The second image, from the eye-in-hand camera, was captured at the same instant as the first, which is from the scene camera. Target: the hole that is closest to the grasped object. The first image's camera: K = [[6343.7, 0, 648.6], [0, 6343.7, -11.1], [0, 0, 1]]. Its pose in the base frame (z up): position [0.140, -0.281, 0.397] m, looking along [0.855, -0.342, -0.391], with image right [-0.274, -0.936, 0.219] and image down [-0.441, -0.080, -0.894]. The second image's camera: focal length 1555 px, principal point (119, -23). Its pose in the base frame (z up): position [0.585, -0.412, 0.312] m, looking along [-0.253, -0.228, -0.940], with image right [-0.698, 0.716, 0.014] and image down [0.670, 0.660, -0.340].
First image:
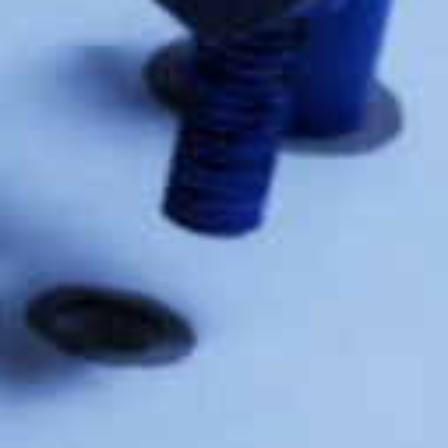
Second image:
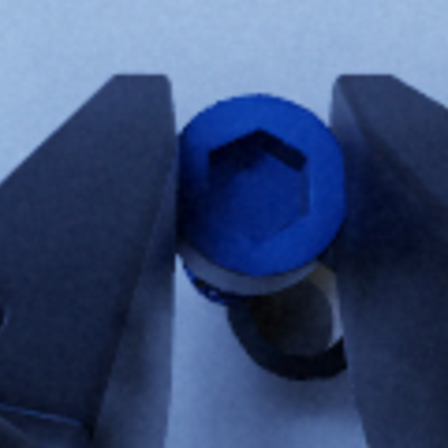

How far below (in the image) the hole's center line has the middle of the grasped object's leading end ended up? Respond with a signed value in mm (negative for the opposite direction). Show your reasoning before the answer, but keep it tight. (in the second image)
Leading end at (228, 256), hole at (300, 305)
Gap along the axis ≈ 8.6 mm
Pushed straight in, it lands at (220, 273)
Its miss has a component of 32.1 px up in the image
Scale that way ≈ 11.35 px/mm
Offset = 32.1 / 11.35 = 2.8 mm
So: -2.8

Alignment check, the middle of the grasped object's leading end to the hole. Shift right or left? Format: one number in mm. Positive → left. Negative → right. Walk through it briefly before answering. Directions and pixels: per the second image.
Leading end at (228, 256), hole at (300, 305)
Gap along the axis ≈ 8.6 mm
Pushed straight in, it lands at (220, 273)
Its miss has a component of 78.4 px left
Scale that way ≈ 11.24 px/mm
Offset = 78.4 / 11.24 = 7.0 mm
So: -7.0

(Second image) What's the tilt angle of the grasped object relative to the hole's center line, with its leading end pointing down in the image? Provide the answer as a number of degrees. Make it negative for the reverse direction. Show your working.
Leading end at (228, 256)
20 mm back along its center line: (248, 207)
If it were straight, that would be at (251, 209)
The difference has a component of 1.4 px up in the image
At about 13.79 px/mm, that's 1.4 / 13.79 = 0.1 mm
Its upper end leans asin(0.1 / 20) = 0° that way
So: 0
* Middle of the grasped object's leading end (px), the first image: (210, 216)
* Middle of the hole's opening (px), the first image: (111, 325)
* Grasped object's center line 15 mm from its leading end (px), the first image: (250, 44)
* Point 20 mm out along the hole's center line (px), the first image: (159, 95)
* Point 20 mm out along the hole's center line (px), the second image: (332, 268)
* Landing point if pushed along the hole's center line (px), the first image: (189, 313)

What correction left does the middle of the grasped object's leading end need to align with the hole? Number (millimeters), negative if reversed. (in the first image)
+5.8

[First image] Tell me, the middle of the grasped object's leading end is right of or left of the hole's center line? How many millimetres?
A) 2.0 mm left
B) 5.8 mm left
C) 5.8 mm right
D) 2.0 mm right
C
